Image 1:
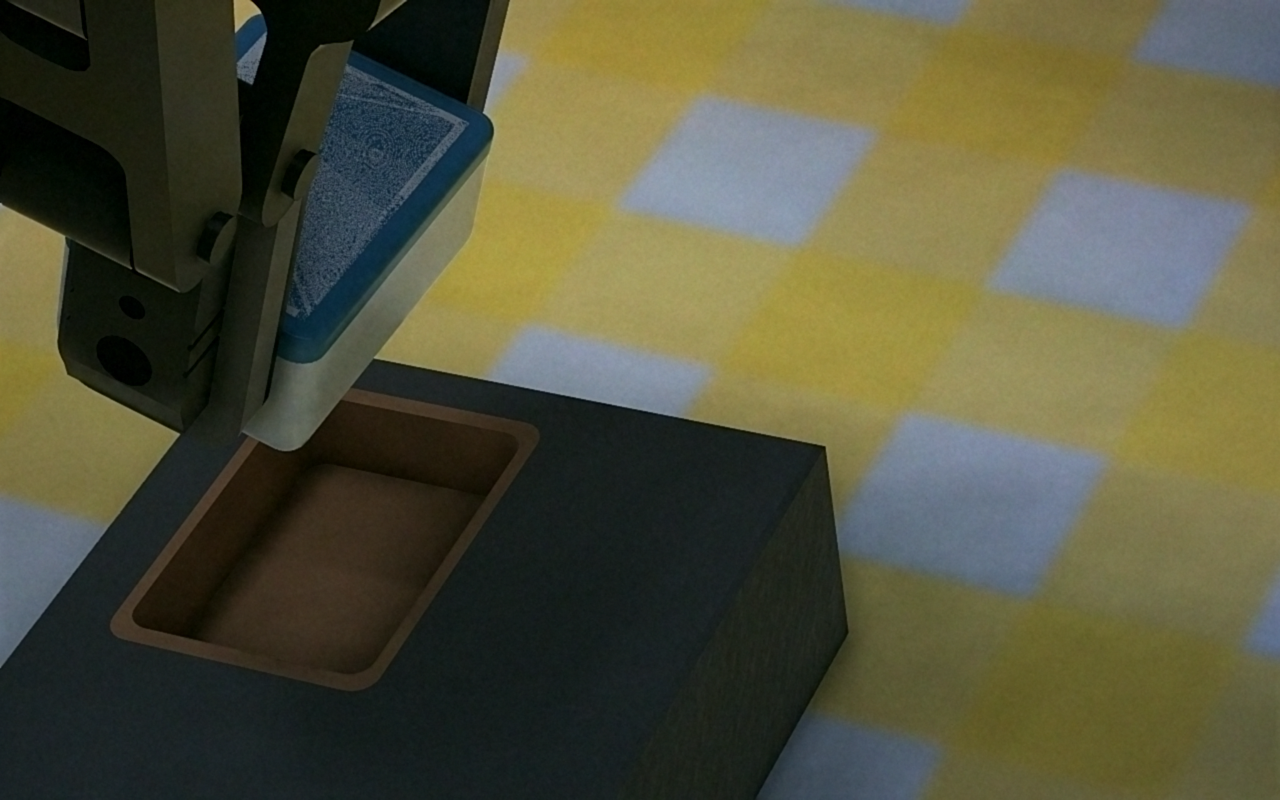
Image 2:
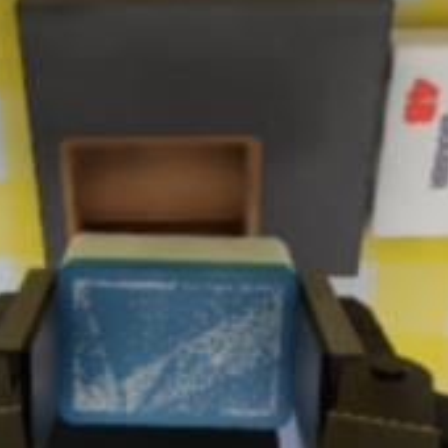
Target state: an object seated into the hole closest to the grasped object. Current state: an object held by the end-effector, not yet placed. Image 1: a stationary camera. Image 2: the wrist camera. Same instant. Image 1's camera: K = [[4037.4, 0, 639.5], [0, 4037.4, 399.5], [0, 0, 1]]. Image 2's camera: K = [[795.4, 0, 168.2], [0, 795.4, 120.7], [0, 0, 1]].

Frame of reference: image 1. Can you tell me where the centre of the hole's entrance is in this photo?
(328, 528)
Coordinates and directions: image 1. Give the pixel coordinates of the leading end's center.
(266, 290)
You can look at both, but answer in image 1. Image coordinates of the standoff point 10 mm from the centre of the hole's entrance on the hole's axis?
(313, 464)
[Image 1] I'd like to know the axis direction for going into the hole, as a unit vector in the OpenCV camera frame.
[0.12, 0.76, 0.63]
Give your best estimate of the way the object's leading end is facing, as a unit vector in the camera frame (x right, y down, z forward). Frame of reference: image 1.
[-0.18, 0.67, 0.72]
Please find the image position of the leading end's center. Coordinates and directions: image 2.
(176, 304)
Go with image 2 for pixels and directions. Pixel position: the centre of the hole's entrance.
(161, 197)
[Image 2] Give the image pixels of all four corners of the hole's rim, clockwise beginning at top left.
(68, 144), (252, 142), (247, 247), (78, 249)
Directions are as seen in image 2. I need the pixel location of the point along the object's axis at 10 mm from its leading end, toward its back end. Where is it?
(176, 326)
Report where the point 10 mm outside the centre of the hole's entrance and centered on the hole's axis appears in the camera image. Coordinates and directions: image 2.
(160, 223)
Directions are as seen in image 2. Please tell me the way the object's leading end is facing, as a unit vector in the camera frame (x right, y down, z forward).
[0.02, -0.20, 0.98]
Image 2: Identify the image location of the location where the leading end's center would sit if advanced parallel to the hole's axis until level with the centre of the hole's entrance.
(176, 192)
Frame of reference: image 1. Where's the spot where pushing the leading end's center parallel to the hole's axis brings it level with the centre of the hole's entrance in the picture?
(327, 551)
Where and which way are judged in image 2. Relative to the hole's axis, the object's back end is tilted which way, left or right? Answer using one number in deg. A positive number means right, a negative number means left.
-1
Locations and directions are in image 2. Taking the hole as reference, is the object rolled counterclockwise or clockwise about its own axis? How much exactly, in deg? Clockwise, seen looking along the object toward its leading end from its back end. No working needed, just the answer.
2° clockwise
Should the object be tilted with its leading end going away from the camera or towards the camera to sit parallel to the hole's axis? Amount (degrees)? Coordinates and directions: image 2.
19° towards
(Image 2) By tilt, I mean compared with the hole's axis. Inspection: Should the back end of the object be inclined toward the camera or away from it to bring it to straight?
The back end should be inclined 19° away from the camera.
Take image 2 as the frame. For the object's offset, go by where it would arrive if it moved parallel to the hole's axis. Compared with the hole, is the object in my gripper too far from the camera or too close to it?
It's too close to the camera.
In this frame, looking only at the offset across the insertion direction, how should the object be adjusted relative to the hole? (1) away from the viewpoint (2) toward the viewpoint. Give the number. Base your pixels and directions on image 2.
1
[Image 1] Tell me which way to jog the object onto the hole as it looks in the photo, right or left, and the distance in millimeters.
Right, 0.7 millimeters
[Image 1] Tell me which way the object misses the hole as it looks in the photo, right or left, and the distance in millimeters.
Left, 0.7 millimeters
